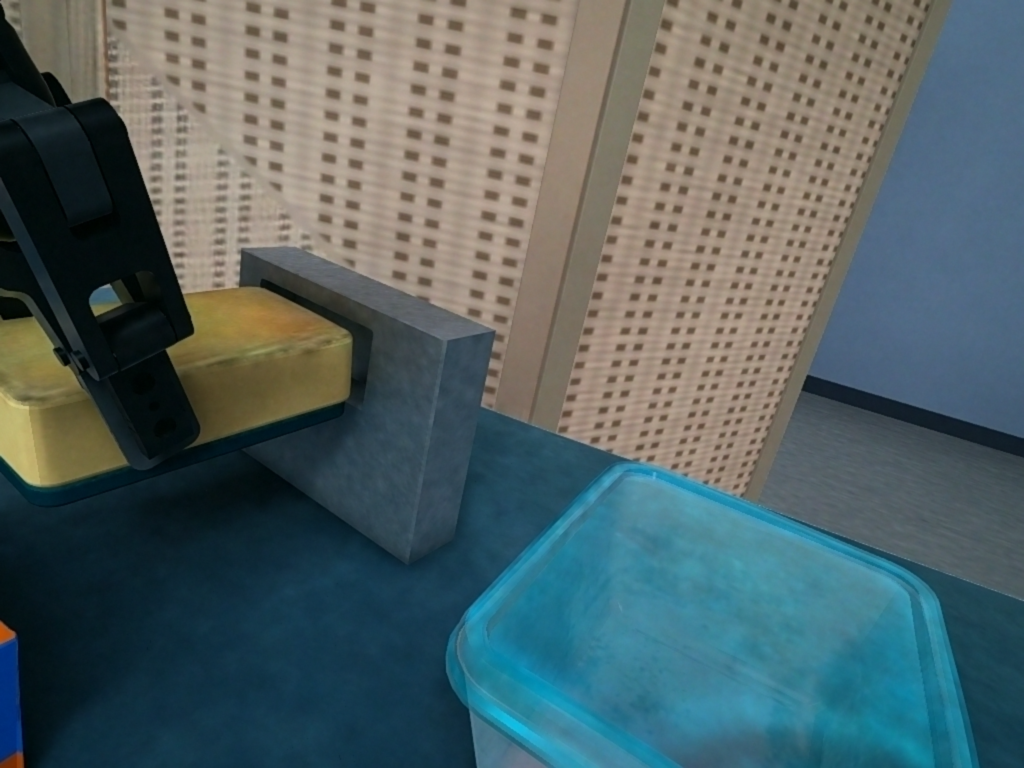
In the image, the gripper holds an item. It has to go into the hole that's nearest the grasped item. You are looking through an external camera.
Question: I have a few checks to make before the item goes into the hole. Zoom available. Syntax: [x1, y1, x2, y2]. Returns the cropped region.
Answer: [0, 120, 550, 670]
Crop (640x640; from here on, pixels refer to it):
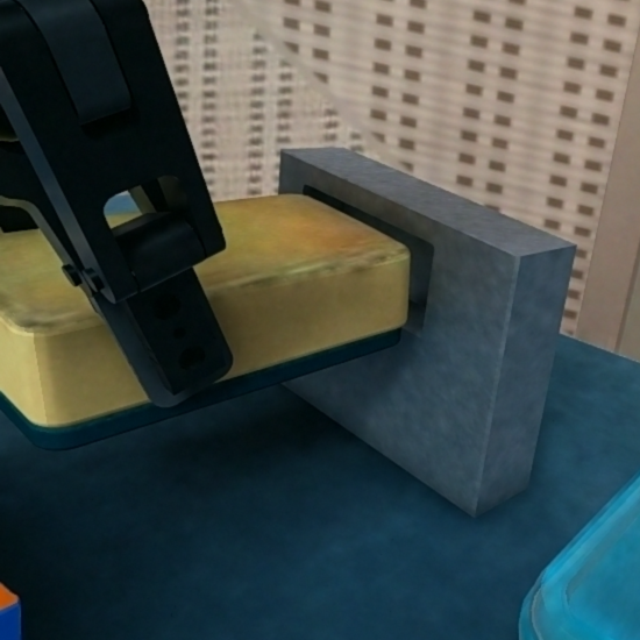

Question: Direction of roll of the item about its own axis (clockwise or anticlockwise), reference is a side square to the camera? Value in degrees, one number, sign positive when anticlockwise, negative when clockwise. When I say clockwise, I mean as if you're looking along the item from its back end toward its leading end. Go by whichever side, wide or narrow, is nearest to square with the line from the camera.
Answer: -26

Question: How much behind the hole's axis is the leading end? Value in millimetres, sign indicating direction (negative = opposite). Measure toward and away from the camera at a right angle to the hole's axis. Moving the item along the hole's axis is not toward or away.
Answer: -3

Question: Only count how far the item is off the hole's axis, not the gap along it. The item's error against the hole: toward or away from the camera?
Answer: Toward

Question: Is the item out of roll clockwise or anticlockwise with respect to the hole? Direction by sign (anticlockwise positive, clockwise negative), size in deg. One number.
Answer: 1

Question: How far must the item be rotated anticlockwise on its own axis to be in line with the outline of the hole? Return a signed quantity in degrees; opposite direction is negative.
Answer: -1

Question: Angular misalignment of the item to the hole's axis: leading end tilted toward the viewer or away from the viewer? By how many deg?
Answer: 4° toward

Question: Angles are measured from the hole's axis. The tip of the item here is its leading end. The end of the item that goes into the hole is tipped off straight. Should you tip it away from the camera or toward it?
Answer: away

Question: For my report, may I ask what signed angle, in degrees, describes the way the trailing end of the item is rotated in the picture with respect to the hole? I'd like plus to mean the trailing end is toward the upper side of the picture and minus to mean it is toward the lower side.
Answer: -2°

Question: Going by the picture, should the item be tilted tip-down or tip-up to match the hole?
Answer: tip-down
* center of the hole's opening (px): (360, 257)
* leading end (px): (356, 261)
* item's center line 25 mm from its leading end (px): (291, 275)
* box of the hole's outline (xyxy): [297, 182, 434, 339]
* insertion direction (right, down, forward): [0.58, -0.18, 0.80]
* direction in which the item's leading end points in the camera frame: [0.63, -0.22, 0.75]
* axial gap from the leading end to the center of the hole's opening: 4 mm
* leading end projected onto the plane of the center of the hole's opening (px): (366, 260)
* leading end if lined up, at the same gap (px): (349, 259)
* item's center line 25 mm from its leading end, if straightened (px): (293, 272)
